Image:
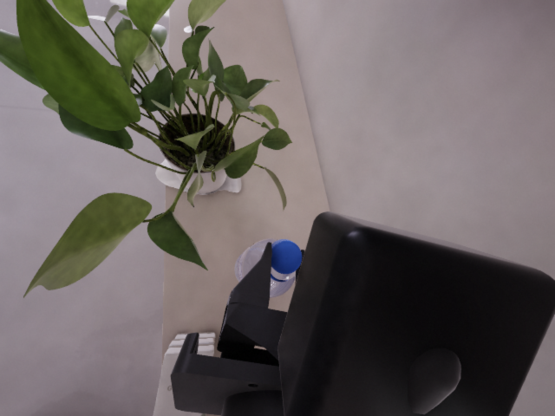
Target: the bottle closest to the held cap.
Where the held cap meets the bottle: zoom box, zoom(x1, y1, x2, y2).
zoom(230, 210, 330, 310)
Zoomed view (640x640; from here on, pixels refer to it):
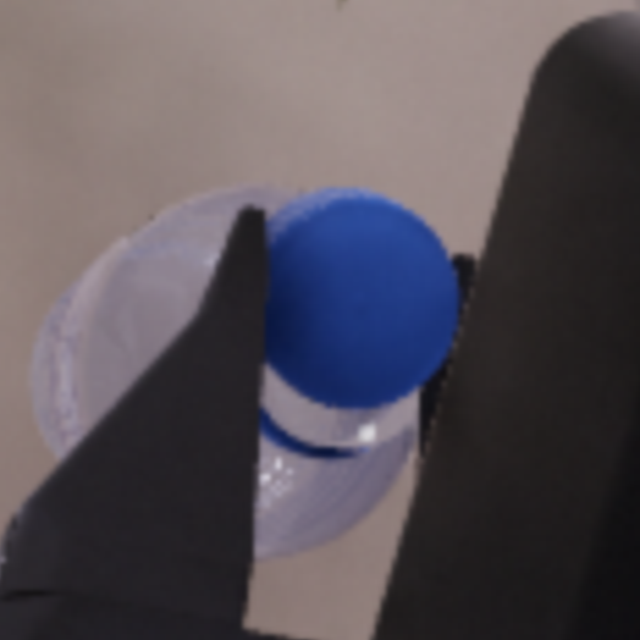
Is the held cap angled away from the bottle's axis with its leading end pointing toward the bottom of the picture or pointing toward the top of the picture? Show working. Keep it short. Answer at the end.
Leading end at [341, 290]
10 mm back along its center line: [355, 300]
If it were straight, that would be at [365, 285]
The difference has a component of 13.7 px toward the bottom of the picture
At about 7.56 px/mm, that's 13.7 / 7.56 = 1.8 mm
Its back end leans asin(1.8 / 10) = 10° that way, so its leading end points toward the top of the picture
=> up
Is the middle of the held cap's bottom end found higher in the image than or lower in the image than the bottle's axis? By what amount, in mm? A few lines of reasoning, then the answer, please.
Leading end at [341, 290], bottle at [352, 356]
Gap along the axis ≈ 6.9 mm
Pushed straight on, it lands at [326, 294]
Its miss has a component of 65.6 px toward the top of the picture
Scale that way ≈ 6.98 px/mm
Offset = 65.6 / 6.98 = 9.4 mm
=> 9.4 mm higher
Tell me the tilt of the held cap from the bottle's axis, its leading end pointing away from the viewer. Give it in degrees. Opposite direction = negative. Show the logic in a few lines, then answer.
Leading end at [341, 290]
10 mm back along its center line: [355, 300]
If it were straight, that would be at [365, 285]
The difference has a component of 11.2 px toward the viewer
At about 6.88 px/mm, that's 11.2 / 6.88 = 1.6 mm
Its back end leans asin(1.6 / 10) = 9° that way, so its leading end points away from the viewer
=> +9
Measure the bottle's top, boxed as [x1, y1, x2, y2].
[270, 269, 431, 448]
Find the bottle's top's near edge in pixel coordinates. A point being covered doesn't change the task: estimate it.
[269, 369]
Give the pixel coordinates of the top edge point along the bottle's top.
[339, 268]
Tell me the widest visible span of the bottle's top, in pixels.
182
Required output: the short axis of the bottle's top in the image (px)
161
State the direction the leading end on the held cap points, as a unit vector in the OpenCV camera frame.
[-0.16, 0.11, 0.98]
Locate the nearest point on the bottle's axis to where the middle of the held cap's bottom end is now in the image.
[368, 355]
